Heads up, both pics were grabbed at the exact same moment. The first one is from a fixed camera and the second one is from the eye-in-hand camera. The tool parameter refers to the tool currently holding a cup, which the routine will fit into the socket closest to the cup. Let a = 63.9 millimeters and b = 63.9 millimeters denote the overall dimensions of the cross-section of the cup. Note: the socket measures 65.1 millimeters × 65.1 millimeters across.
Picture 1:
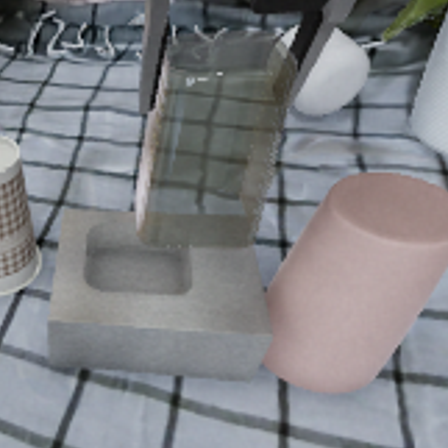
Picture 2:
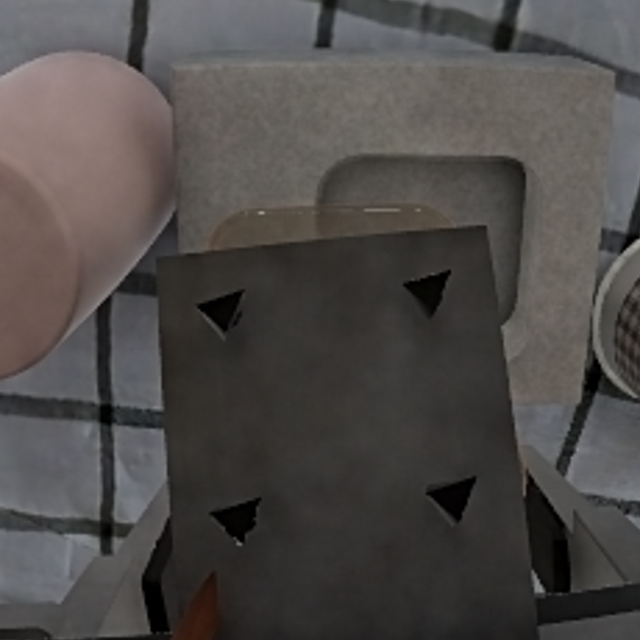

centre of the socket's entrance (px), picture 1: (137, 256)
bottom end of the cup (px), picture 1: (191, 216)
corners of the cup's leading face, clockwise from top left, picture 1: (133, 189), (239, 188), (260, 250), (137, 247)
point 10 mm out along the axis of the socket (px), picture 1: (139, 244)
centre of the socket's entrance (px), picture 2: (429, 264)
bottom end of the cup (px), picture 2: (335, 320)
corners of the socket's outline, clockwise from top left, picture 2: (315, 154), (547, 157), (529, 365), (317, 368)
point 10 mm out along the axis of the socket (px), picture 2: (433, 276)
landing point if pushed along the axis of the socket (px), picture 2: (333, 281)
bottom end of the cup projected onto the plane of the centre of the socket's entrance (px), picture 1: (182, 253)
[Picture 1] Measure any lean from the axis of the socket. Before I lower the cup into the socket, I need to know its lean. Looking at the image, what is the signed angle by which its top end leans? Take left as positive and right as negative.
1.9°
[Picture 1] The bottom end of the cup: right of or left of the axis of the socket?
right
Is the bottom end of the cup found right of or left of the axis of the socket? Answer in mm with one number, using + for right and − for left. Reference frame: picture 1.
26
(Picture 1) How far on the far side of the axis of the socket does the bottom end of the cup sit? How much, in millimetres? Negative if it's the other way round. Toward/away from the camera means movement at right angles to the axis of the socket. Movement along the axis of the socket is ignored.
9
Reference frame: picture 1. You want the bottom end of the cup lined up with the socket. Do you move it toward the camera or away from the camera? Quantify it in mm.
toward, 9 mm
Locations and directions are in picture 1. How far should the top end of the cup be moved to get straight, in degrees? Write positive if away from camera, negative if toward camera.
-5.1°
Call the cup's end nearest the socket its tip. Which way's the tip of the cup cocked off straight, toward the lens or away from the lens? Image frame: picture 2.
Toward
